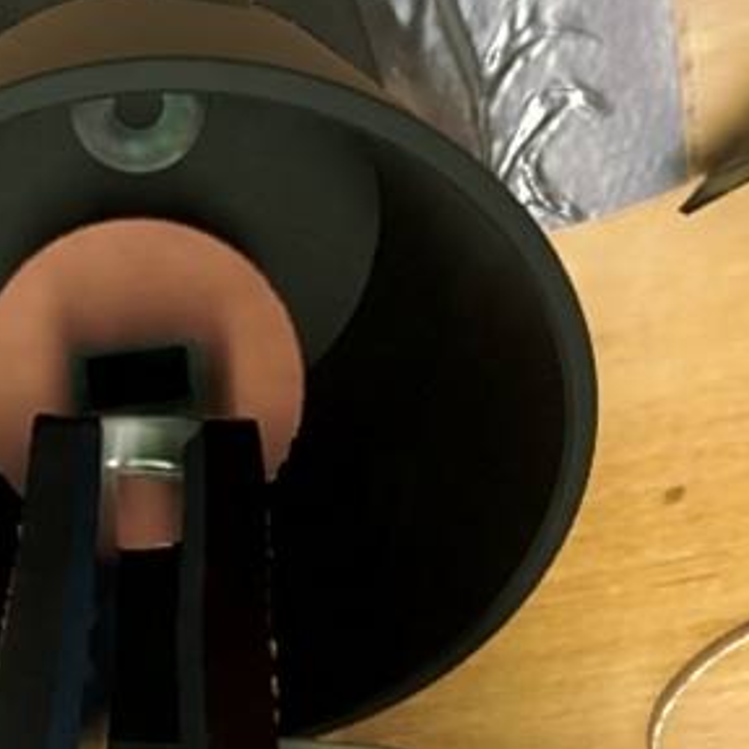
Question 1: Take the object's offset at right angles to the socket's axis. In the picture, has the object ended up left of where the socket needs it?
No
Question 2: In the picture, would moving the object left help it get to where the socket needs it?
Yes
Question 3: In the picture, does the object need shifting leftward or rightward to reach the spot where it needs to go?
It needs shifting leftward.
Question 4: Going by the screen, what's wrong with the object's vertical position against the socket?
It's low
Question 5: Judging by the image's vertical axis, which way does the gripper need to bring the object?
Up
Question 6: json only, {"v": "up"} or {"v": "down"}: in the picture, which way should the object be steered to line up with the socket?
{"v": "up"}
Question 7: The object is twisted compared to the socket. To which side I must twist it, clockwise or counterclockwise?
Counterclockwise
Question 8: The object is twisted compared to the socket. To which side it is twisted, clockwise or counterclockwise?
Clockwise
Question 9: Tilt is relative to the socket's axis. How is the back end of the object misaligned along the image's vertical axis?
Tilted up
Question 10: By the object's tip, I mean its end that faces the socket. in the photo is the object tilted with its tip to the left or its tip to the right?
right
